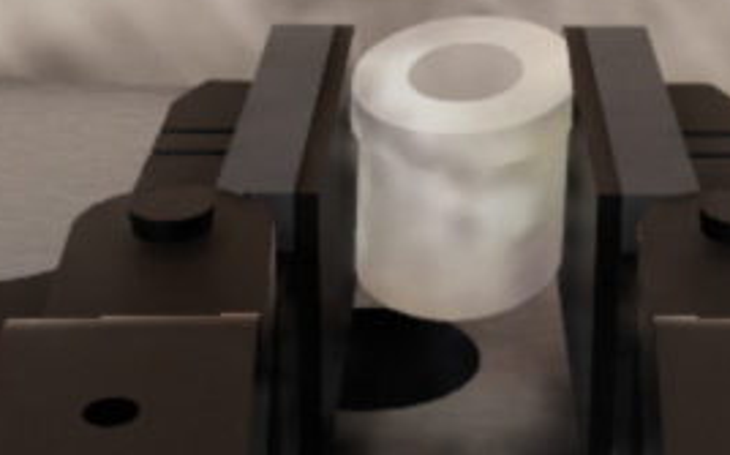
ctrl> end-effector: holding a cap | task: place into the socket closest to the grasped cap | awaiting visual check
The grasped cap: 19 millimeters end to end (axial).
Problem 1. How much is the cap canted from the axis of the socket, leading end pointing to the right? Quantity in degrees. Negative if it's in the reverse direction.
-1

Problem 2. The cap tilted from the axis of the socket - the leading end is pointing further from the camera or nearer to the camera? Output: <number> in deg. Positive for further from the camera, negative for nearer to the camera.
11

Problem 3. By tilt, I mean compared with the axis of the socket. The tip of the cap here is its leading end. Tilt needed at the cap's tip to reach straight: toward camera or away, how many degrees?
Toward, 11°

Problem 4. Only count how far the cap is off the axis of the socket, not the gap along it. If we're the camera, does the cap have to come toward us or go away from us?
toward us

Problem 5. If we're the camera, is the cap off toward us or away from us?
away from us
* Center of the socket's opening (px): (364, 356)
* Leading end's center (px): (453, 271)
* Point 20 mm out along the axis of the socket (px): (368, 118)
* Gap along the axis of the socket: 0.0062 m
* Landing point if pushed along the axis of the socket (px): (451, 341)
